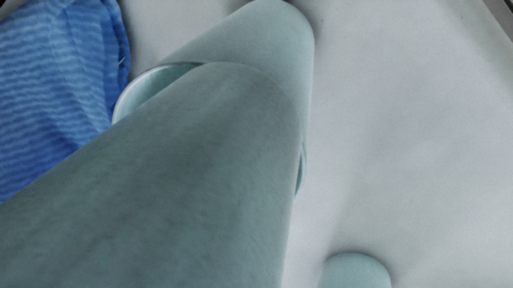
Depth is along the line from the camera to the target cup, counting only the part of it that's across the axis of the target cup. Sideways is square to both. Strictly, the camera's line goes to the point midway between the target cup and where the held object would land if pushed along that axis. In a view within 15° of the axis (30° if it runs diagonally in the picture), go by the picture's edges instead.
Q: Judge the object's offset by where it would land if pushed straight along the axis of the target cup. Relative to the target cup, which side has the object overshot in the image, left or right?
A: Right

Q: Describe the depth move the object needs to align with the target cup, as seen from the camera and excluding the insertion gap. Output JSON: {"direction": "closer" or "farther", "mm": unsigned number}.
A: {"direction": "farther", "mm": 25.8}

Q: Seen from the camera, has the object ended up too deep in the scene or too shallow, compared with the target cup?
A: Too shallow

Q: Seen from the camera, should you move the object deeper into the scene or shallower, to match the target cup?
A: Deeper

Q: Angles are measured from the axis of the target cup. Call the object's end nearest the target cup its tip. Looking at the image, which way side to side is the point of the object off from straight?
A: Right
